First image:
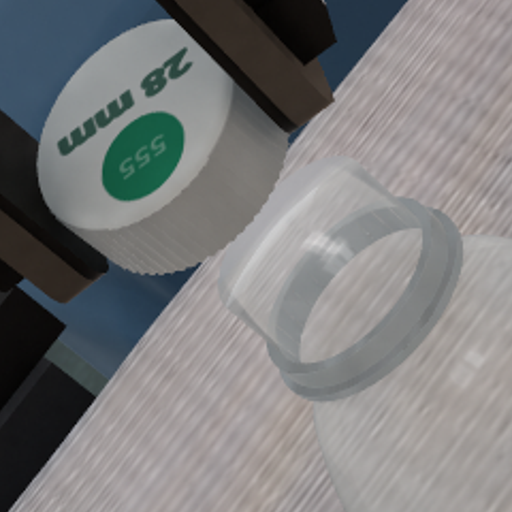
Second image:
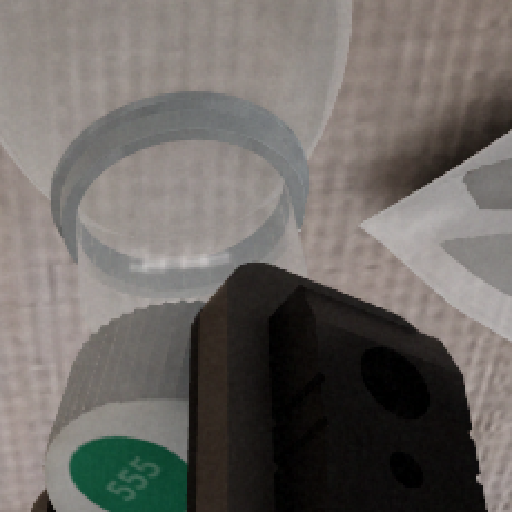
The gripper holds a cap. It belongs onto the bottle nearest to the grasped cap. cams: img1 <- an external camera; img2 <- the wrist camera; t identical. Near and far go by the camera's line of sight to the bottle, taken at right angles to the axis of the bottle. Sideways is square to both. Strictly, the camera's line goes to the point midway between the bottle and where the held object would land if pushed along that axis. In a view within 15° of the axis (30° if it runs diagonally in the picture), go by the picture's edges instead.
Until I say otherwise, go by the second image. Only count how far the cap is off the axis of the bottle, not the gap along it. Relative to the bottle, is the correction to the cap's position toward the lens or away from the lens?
Away from the lens
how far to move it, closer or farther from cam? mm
farther, 2 mm
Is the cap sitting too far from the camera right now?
No
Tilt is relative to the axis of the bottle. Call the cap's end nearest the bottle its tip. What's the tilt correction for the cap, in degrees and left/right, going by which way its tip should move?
15.9° left
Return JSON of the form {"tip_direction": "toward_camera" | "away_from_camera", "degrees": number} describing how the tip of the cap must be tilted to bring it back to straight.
{"tip_direction": "toward_camera", "degrees": 6.7}
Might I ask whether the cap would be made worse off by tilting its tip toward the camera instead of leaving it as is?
No
